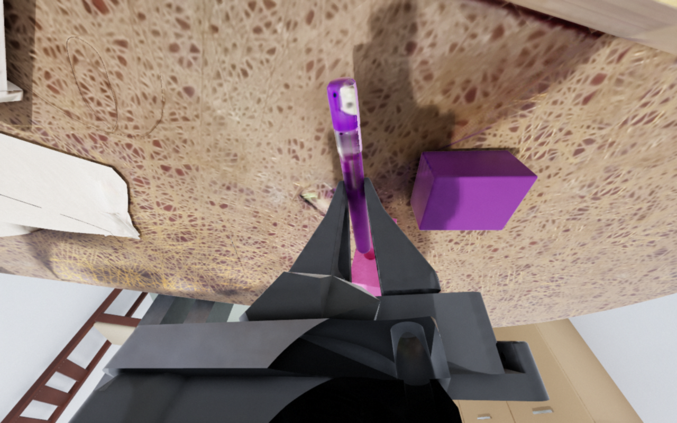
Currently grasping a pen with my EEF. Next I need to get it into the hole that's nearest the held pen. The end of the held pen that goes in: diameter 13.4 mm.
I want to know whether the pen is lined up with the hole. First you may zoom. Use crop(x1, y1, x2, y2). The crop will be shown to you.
crop(280, 170, 410, 300)
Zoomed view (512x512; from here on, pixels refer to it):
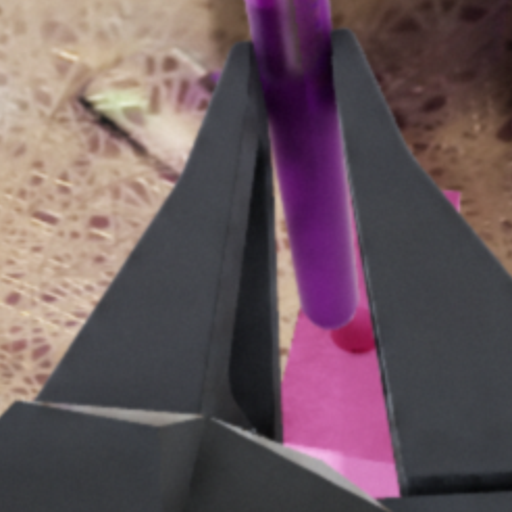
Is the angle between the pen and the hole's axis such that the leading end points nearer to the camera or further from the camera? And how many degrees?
3° further
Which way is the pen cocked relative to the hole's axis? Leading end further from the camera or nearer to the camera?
Further
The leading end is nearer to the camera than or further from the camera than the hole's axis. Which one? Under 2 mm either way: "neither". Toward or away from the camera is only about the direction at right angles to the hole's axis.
Nearer
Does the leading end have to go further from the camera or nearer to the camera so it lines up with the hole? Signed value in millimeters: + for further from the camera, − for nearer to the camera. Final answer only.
17
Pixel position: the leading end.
(330, 309)
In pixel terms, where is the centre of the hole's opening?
(357, 330)
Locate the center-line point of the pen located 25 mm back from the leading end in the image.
(320, 238)
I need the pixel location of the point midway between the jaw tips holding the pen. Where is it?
(295, 57)
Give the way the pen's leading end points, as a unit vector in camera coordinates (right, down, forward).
[0.16, 0.70, 0.70]
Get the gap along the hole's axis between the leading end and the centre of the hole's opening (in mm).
31
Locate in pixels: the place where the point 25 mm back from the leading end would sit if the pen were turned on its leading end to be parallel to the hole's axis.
(320, 233)
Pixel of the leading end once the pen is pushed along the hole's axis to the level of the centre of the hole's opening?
(341, 386)
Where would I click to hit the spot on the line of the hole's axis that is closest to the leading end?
(349, 251)
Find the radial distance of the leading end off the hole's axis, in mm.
18
